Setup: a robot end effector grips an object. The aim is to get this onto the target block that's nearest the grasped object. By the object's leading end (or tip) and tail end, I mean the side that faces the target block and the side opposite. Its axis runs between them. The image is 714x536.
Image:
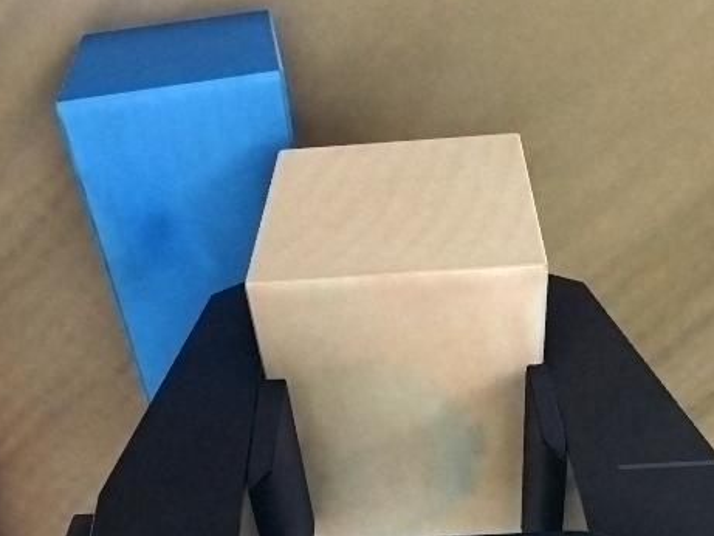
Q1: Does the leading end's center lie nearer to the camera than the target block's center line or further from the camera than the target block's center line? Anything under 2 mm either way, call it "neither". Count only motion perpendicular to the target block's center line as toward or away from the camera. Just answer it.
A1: further

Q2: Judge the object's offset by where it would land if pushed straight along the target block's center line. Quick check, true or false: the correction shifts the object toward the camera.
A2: True

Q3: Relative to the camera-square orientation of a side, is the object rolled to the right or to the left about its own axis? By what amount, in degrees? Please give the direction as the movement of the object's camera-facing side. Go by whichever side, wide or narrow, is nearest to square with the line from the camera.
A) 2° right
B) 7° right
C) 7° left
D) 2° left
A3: D

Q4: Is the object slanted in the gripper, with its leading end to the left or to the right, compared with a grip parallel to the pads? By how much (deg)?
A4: 1° right

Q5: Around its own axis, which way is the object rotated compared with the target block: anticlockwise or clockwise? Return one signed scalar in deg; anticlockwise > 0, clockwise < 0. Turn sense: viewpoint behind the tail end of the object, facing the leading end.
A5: 0

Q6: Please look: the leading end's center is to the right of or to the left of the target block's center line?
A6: right

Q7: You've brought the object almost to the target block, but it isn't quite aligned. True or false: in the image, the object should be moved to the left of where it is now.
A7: True

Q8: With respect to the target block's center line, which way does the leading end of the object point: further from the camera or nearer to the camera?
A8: nearer

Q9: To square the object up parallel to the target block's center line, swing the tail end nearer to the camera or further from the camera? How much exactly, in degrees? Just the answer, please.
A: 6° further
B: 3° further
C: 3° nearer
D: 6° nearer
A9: C

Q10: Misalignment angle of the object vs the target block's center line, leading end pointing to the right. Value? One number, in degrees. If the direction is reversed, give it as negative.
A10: +11

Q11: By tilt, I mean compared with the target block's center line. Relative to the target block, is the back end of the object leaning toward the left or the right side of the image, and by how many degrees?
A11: Toward the left side, 11 degrees
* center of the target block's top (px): (213, 277)
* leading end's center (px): (412, 328)
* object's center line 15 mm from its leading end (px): (414, 401)
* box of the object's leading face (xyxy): [278, 130, 519, 471]
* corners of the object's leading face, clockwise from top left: (278, 148), (519, 130), (513, 463), (334, 471)
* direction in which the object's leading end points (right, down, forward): [0.02, -0.61, 0.79]
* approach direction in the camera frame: [-0.16, -0.55, 0.82]
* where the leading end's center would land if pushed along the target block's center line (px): (399, 292)
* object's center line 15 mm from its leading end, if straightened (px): (435, 394)
